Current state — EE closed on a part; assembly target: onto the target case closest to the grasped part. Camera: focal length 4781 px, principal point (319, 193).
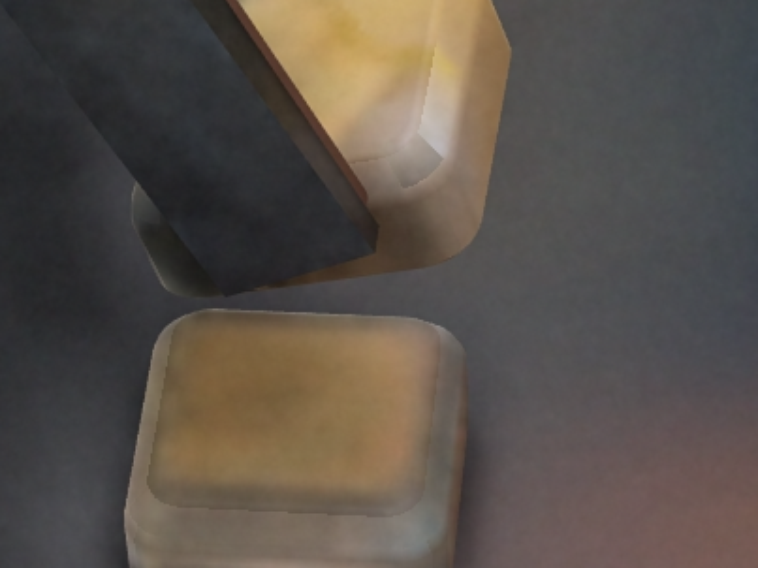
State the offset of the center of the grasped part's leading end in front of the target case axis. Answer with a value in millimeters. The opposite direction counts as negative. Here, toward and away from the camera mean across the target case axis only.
1

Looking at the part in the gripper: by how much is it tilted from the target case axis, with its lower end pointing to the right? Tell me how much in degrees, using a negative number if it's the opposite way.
16

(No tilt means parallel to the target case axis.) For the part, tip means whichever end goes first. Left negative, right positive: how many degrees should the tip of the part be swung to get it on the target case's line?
-16°

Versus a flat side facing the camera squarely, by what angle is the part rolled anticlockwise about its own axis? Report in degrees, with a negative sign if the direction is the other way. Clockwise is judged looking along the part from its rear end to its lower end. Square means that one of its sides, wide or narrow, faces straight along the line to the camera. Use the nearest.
-24

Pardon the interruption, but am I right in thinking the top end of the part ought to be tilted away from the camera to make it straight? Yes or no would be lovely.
No

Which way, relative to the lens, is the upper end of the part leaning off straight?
Away from the lens

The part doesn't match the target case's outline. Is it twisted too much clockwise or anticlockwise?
clockwise

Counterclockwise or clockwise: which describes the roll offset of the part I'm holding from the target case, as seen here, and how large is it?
Clockwise, 2°.

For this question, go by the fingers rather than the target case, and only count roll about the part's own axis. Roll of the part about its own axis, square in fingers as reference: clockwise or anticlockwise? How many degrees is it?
clockwise, 2°
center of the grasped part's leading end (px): (339, 168)
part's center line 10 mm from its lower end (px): (307, 96)
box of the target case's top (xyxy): [132, 301, 451, 521]
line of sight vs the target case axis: 44°
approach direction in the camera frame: [0.05, 0.72, 0.69]
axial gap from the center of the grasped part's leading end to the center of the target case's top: 35 mm
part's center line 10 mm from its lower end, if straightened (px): (334, 94)
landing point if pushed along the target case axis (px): (355, 410)
